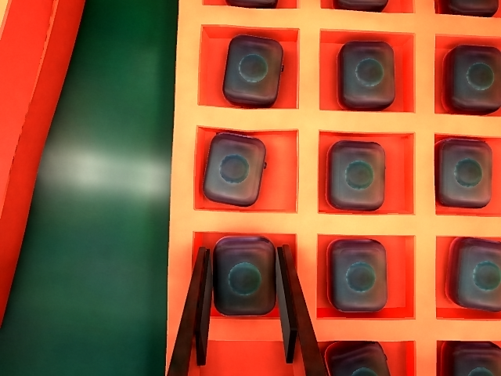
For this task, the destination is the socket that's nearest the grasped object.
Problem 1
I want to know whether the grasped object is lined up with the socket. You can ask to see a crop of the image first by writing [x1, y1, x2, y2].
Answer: [170, 140, 370, 340]
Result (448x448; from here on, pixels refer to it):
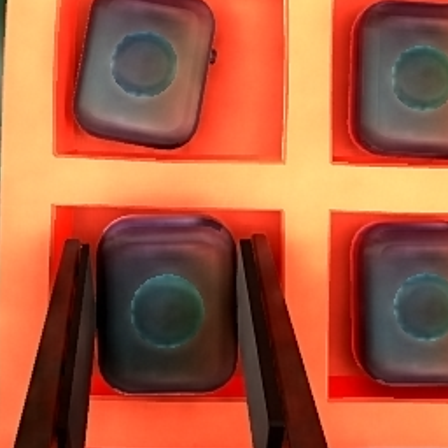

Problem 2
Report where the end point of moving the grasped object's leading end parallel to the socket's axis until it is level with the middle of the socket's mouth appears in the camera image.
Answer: (167, 294)

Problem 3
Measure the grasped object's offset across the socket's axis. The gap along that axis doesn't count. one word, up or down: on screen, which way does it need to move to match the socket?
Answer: down

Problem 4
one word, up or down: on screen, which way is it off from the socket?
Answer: up

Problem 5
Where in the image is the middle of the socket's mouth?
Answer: (168, 302)

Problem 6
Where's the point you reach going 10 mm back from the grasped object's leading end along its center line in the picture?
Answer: (167, 308)

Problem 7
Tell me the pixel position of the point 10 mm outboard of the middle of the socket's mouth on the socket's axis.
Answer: (168, 312)

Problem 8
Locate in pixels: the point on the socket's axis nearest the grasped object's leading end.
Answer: (168, 304)

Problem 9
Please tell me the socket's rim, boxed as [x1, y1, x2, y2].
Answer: [47, 205, 285, 401]

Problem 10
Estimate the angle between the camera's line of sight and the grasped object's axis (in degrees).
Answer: 18

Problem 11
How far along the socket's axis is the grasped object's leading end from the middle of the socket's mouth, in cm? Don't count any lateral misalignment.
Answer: Unclear when looking along the axis: about 0.00 to 0.60 cm. A look from the side would settle it.

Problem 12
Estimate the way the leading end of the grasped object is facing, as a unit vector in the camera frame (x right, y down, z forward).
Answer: [-0.02, -0.02, 1.00]
